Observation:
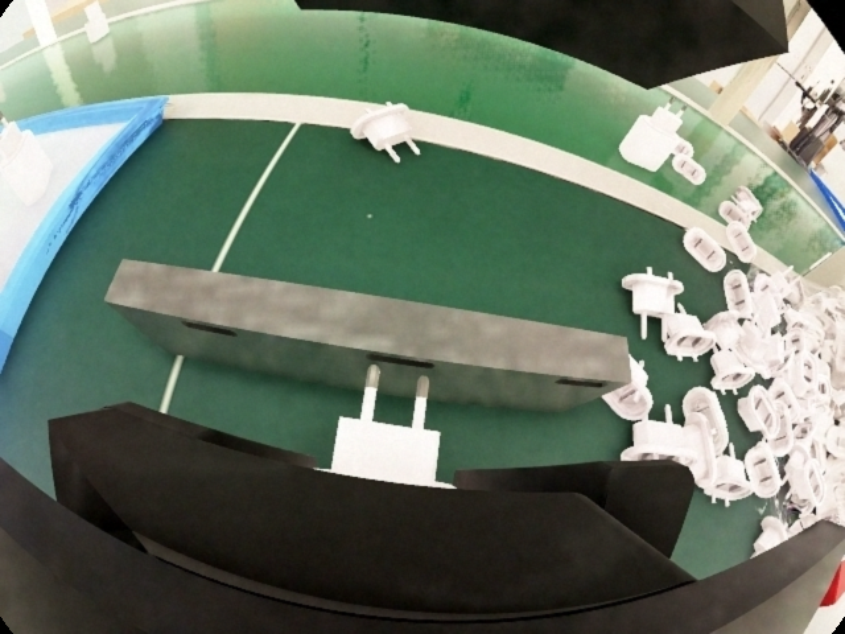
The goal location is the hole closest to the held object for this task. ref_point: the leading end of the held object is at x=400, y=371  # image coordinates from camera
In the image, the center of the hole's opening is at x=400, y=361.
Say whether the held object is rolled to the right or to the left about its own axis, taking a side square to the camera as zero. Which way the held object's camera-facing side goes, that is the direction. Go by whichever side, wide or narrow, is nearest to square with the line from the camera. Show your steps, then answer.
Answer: Across its leading end, its midline runs from x=369, y=364 to x=428, y=377
Square to the camera, that would run from x=368, y=366 to x=432, y=375
So it's rolled about 23° to the right
Answer: right
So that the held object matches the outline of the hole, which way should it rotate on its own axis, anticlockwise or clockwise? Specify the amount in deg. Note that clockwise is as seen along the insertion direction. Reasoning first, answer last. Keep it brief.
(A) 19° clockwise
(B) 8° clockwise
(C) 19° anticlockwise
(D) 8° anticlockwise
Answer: Across its leading end, its midline runs from x=369, y=364 to x=428, y=377
Matched to the hole, that would run from x=367, y=366 to x=431, y=375
So it's rolled about 19° clockwise
Answer: C
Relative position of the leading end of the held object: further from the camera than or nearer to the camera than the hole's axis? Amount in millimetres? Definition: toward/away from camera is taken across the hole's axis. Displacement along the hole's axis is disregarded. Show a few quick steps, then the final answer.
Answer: Leading end at x=400, y=371, hole at x=400, y=361
Gap along the axis ≈ 3.3 mm
Pushed straight in, it lands at x=401, y=361
Its miss has a component of 0.1 px nearer to the camera
Scale that way ≈ 0.97 px/mm
Offset = 0.1 / 0.97 = 0.1 mm
Answer: nearer, 0.1 mm
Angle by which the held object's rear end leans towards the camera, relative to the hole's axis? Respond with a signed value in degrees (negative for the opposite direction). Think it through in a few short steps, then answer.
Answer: If it were straight, the held object would be seen about 73° from end-on
It's seen about 79° from end-on
Its rear end leans 79 - 73 = 6° further from the camera, so its leading end points nearer to the camera
Answer: -6
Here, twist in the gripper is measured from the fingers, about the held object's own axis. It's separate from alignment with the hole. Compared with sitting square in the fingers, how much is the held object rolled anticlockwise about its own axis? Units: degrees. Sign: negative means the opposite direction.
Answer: -20
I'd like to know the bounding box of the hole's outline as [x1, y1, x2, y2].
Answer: [364, 354, 435, 368]
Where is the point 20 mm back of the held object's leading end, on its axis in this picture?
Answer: x=391, y=432
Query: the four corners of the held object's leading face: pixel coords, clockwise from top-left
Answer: x=367, y=365, x=371, y=363, x=431, y=376, x=425, y=378
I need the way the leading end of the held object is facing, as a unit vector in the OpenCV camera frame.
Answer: [0.12, -0.93, 0.34]
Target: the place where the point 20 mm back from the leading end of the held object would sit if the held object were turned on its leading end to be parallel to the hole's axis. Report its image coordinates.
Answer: x=392, y=432
